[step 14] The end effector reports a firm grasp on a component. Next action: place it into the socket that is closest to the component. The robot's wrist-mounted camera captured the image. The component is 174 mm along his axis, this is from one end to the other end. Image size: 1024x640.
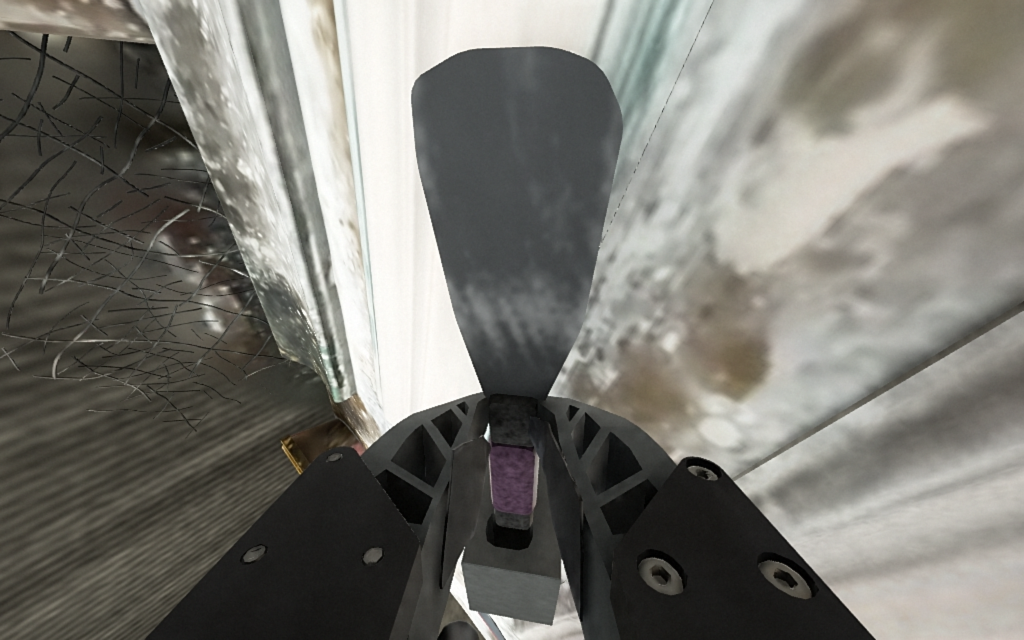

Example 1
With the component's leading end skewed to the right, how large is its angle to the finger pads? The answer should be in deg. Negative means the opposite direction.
1
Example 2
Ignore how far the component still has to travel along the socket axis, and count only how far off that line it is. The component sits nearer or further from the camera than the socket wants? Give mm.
Further, 4.4 mm.
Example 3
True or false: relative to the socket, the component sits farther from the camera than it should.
True
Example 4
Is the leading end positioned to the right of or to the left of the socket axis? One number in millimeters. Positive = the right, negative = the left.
2.2
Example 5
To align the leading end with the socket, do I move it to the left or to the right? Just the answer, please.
left
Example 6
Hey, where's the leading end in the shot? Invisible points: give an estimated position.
(514, 518)
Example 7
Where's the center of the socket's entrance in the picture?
(509, 529)
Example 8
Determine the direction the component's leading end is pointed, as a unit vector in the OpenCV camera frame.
[0.00, 0.85, 0.53]
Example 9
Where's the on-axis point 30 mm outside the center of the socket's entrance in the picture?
(509, 493)
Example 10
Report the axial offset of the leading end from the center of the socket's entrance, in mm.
1.0
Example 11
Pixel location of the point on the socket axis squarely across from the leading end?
(509, 528)
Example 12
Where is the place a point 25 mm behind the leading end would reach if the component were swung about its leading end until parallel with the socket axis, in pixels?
(514, 488)
